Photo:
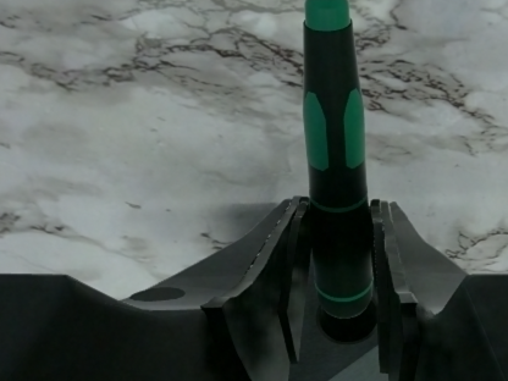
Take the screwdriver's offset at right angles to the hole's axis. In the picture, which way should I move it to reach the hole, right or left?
right
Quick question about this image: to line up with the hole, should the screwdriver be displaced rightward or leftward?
It should be displaced rightward.
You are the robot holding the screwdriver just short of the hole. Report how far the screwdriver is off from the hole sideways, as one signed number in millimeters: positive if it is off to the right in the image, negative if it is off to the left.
-1 mm
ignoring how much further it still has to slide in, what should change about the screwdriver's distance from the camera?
make it closer
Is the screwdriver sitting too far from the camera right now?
Yes
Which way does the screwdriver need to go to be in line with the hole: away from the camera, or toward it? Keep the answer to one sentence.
It needs to go toward the camera.
